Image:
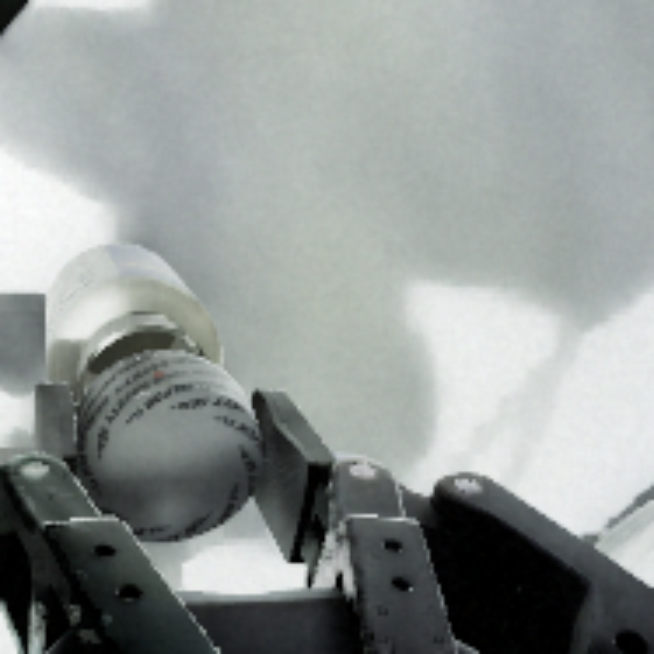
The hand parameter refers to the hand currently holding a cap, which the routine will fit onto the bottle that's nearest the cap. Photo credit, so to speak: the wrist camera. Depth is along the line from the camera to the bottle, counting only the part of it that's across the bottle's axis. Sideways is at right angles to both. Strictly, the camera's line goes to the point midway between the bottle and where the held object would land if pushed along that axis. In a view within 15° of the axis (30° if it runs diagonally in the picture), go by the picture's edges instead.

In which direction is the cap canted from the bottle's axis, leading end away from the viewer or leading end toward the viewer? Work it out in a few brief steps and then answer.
Leading end at [158, 423]
10 mm back along its center line: [165, 449]
If it were straight, that would be at [165, 441]
The difference has a component of 8.1 px away from the viewer
At about 4.35 px/mm, that's 8.1 / 4.35 = 1.9 mm
Its tail end leans asin(1.9 / 10) = 11° that way, so its leading end points toward the viewer
Final answer: toward
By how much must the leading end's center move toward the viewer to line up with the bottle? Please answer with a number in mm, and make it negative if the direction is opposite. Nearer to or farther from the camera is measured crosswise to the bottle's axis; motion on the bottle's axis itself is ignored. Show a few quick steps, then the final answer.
Leading end at [158, 423], bottle at [146, 392]
Gap along the axis ≈ 15.0 mm
Pushed straight on, it lands at [149, 400]
Its miss has a component of 8.2 px away from the viewer
Scale that way ≈ 3.95 px/mm
Offset = 8.2 / 3.95 = 2.1 mm
Final answer: 2.1
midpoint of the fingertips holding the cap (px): [158, 423]
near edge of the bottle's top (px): [122, 329]
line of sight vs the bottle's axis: 21°
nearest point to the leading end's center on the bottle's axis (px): [155, 415]
